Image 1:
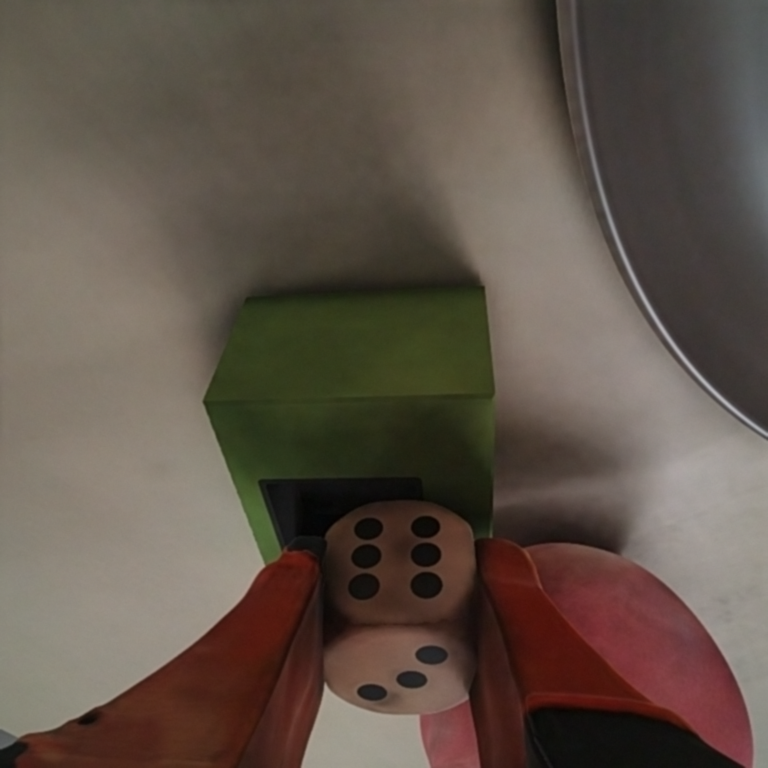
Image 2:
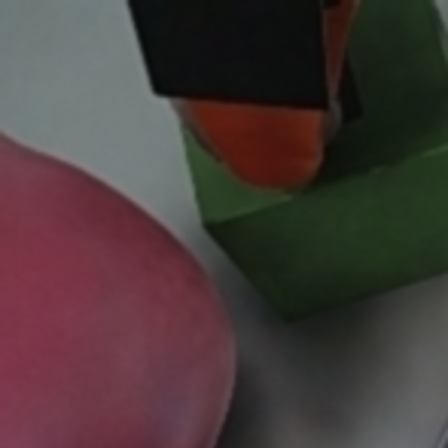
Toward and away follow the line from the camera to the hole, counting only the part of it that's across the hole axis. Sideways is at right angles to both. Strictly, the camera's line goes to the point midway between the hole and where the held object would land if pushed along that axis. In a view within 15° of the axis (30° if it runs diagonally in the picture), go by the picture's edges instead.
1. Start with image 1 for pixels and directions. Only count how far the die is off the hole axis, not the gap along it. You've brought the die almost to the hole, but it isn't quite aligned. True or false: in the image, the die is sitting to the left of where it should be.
False

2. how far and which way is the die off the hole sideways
11.5 mm right

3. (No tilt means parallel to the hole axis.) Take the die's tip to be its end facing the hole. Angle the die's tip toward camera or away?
toward

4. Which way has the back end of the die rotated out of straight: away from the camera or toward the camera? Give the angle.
Toward the camera, 5°

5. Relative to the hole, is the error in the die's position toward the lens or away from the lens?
Toward the lens
